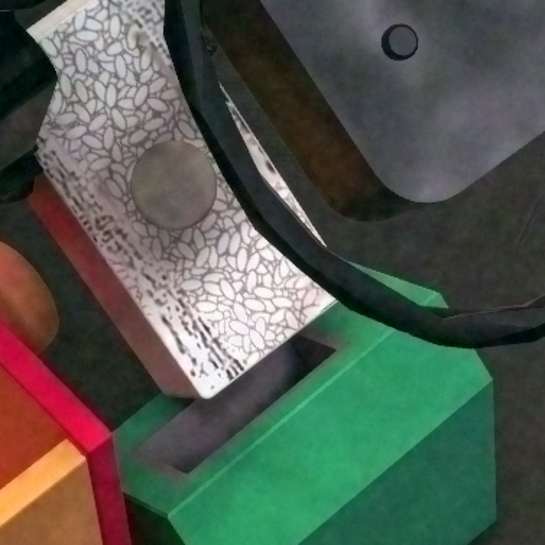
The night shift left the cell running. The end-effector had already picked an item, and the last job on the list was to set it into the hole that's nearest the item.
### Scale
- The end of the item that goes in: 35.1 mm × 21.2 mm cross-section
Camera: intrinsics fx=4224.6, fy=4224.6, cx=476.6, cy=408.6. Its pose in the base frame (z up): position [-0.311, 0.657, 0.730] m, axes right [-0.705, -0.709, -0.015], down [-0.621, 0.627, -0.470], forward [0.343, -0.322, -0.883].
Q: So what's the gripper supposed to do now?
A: Tilt the item's rear end 12° closer to the camera, pivoting on its leading end. Shift the item 9.1 mm left and 3.7 mm closer to the camera. Then push it straight in.
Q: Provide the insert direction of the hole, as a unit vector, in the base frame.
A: [-0.65, 0.00, -0.76]
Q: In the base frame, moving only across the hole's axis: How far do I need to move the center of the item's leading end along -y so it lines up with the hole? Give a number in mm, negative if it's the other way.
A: -9.9
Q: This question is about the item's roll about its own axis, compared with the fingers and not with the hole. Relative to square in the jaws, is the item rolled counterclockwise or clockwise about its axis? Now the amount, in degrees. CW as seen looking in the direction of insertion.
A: clockwise, 1°
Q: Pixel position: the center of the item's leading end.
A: (261, 345)
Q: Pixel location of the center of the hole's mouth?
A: (236, 400)
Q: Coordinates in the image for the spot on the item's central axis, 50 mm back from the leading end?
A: (106, 117)
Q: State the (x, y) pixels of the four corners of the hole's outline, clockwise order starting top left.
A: (135, 449), (282, 328), (337, 349), (187, 474)
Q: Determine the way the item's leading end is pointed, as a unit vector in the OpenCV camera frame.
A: [0.54, 0.81, 0.25]
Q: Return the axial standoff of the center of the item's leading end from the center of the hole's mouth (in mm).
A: 4.7 mm
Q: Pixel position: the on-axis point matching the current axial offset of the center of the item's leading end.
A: (223, 380)
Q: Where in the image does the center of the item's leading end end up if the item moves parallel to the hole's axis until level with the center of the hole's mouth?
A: (274, 365)
